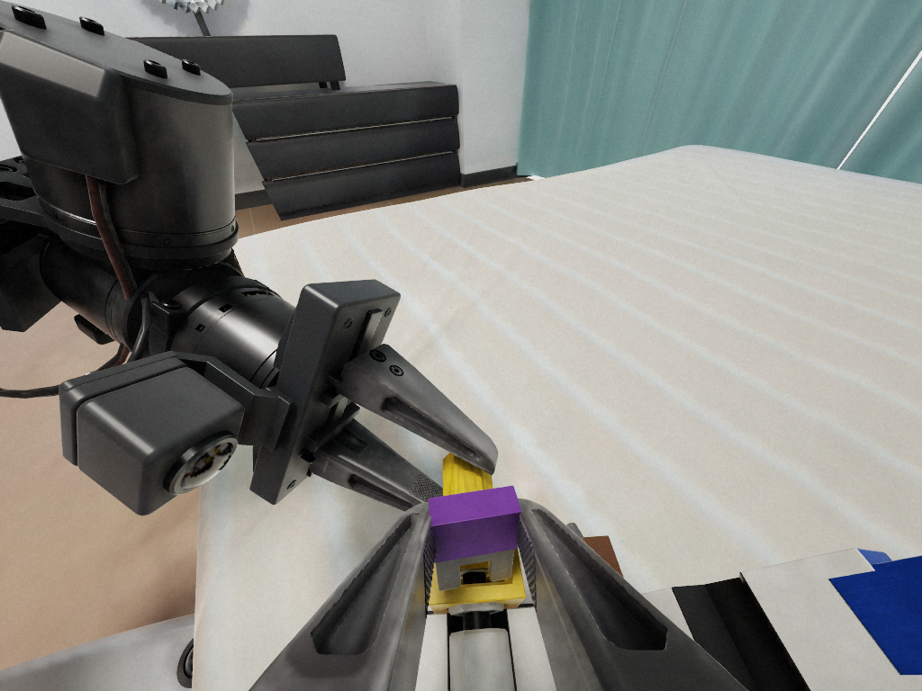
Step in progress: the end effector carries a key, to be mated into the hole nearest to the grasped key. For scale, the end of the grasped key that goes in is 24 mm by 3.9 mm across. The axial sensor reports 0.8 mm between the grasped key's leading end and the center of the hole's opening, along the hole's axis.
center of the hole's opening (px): (475, 574)
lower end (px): (474, 581)
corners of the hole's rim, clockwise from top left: (439, 565), (509, 560), (513, 583), (439, 588)
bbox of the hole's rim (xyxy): [439, 560, 513, 588]
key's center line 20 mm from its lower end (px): (474, 549)
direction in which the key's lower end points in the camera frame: [0.02, 0.87, 0.49]
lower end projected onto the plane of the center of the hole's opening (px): (474, 582)

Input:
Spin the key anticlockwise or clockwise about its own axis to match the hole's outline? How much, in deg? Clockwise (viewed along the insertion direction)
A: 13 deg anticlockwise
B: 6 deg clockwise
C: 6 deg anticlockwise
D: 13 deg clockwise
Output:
B

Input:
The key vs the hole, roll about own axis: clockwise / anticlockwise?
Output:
anticlockwise

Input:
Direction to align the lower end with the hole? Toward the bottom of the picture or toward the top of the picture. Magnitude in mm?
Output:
2.2 mm up

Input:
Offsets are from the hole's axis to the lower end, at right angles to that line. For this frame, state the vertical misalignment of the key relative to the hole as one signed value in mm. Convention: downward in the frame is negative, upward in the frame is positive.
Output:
-2.2 mm

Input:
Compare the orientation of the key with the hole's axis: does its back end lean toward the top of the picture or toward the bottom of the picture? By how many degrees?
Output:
14 deg up

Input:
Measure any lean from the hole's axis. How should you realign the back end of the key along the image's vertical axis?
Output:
Tilt it down

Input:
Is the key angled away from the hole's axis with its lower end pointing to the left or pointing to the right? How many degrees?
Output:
0 deg

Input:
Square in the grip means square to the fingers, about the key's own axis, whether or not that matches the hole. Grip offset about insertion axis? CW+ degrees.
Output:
-8°
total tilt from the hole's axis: 14 deg
